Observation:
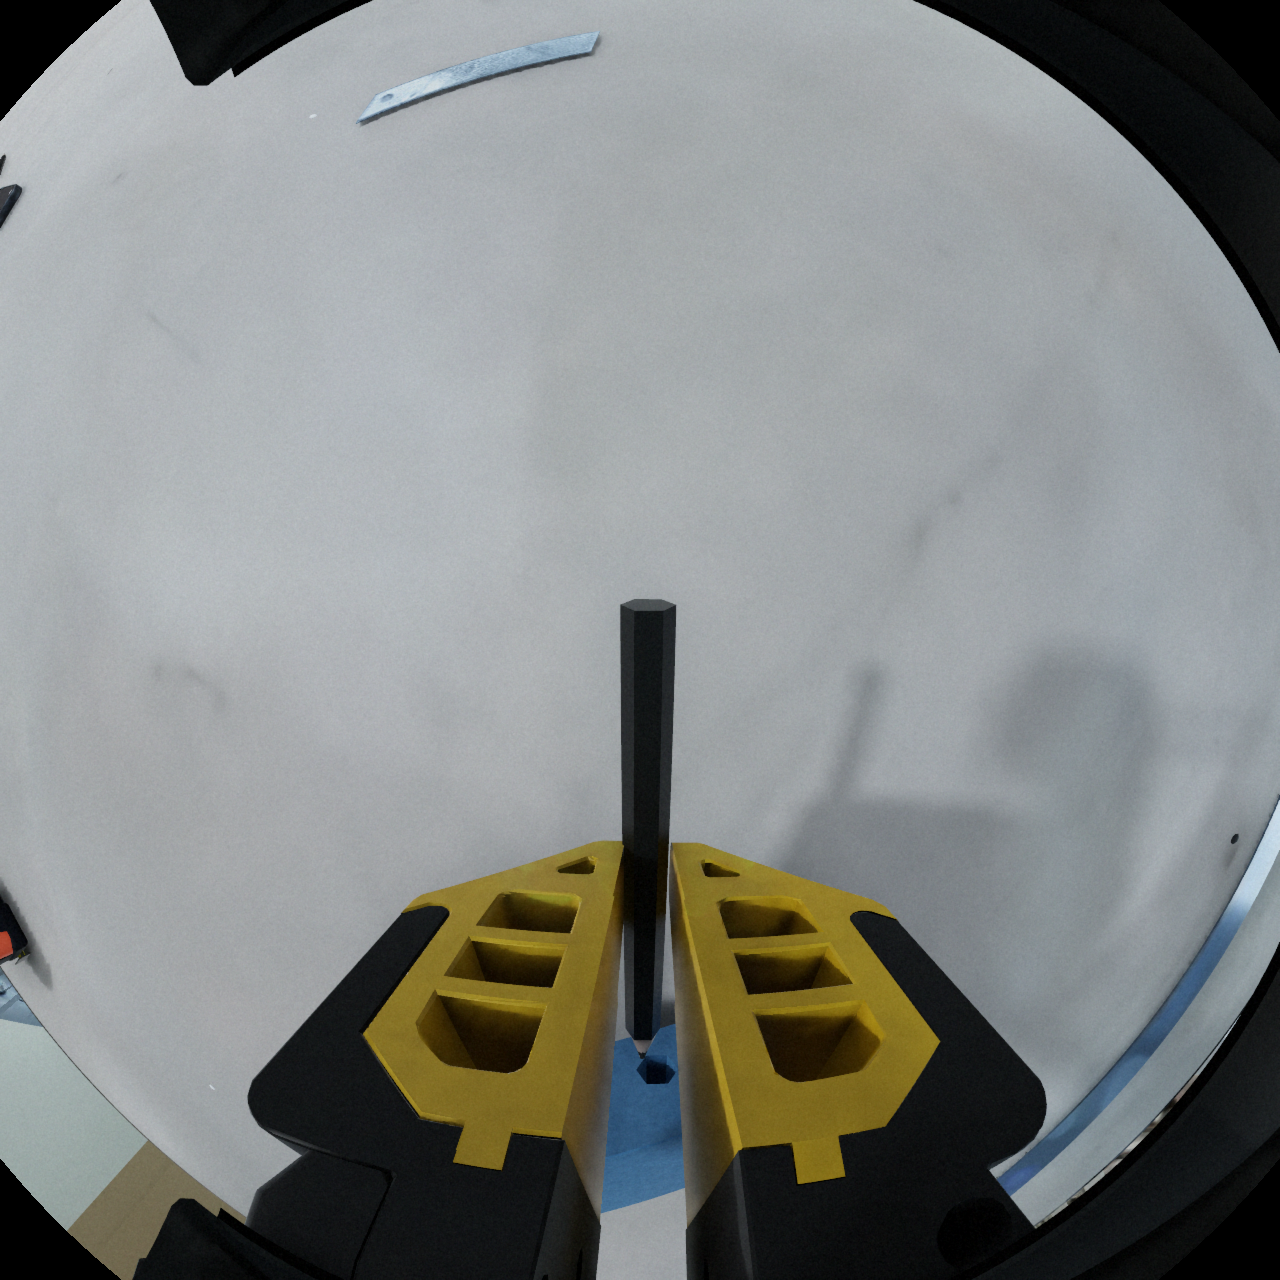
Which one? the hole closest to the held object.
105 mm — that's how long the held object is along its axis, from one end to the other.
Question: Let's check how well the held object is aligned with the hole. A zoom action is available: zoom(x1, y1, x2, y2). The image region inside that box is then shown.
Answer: zoom(550, 960, 700, 1110)
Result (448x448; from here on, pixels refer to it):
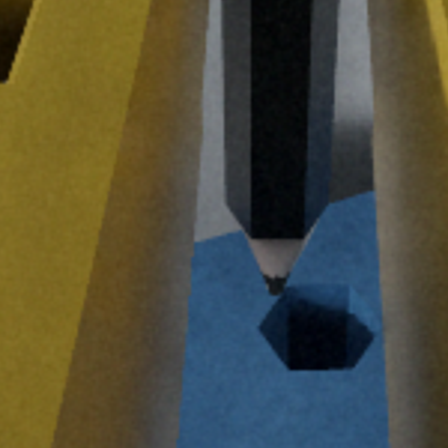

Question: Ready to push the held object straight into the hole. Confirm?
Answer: Not yet. Move the held object 4 mm right and 2 mm away from the camera. Then guide it straight in.
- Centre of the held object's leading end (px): [275, 290]
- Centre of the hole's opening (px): [320, 326]
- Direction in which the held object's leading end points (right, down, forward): [-0.01, 0.95, 0.30]
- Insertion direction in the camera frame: [0.00, 0.96, 0.29]
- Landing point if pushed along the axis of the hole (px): [275, 348]
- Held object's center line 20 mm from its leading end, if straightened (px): [275, 151]
